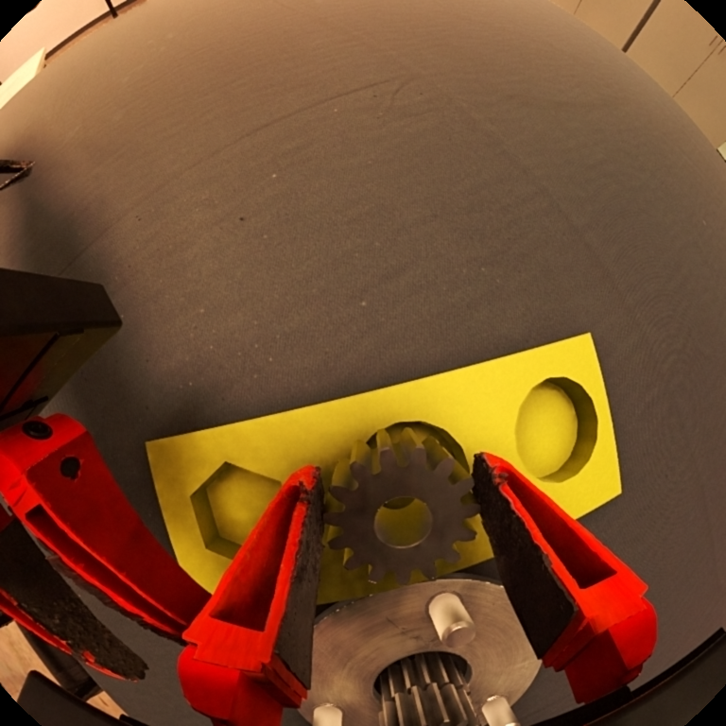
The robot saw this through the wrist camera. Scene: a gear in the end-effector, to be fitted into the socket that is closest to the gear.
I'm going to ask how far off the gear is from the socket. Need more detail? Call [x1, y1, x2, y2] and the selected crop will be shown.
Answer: [250, 300, 560, 610]
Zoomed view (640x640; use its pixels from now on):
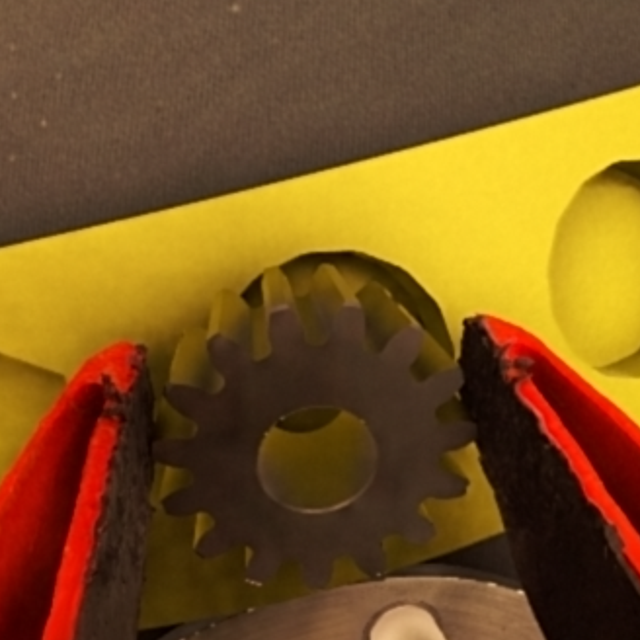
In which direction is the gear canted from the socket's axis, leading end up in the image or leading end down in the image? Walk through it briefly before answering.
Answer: Leading end at (301, 390)
20 mm back along its center line: (313, 443)
If it were straight, that would be at (320, 422)
The difference has a component of 20.9 px down in the image
At about 7.06 px/mm, that's 20.9 / 7.06 = 3.0 mm
Its back end leans asin(3.0 / 20) = 9° that way, so its leading end points up in the image
=> Up
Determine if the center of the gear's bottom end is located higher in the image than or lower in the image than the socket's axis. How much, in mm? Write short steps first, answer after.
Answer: Leading end at (301, 390), socket at (334, 375)
Gap along the axis ≈ 6.1 mm
Pushed straight in, it lands at (296, 382)
Its miss has a component of 6.4 px down in the image
Scale that way ≈ 5.69 px/mm
Offset = 6.4 / 5.69 = 1.1 mm
=> Lower, 1.1 mm
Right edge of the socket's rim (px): (455, 367)
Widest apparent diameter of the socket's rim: 250 px
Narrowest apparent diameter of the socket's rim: 237 px
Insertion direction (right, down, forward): [-0.03, 0.16, 0.99]
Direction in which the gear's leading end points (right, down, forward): [0.01, 0.01, 1.00]
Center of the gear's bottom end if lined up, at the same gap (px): (341, 382)
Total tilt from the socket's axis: 9 deg
